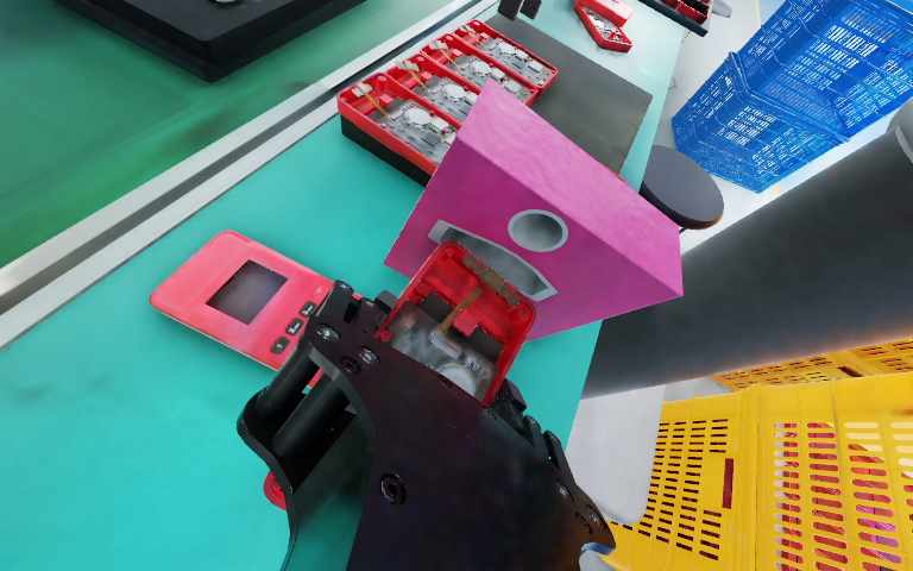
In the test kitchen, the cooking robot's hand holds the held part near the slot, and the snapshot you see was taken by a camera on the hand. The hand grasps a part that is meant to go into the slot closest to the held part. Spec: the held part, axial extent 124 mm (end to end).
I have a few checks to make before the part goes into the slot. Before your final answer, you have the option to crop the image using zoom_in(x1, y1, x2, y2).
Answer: zoom_in(350, 180, 580, 410)
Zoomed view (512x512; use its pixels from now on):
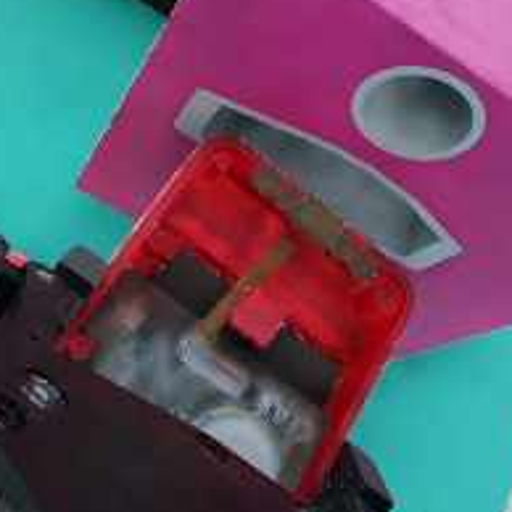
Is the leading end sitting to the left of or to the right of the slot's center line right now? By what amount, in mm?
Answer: Left, 0.2 mm
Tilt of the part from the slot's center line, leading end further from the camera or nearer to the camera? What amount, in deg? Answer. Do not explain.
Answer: Nearer, 6°
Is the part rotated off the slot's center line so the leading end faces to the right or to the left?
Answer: Right
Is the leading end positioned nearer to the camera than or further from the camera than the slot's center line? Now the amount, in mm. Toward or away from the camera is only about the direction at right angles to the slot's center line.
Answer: Further, 0.3 mm
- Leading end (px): (316, 212)
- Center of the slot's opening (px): (327, 182)
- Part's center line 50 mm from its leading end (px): (199, 397)
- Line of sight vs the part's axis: 63°
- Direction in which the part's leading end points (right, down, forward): [0.52, -0.77, 0.37]
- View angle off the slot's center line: 54°
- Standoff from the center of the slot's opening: 8.8 mm
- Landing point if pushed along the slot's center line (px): (326, 182)
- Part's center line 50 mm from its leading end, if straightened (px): (251, 415)
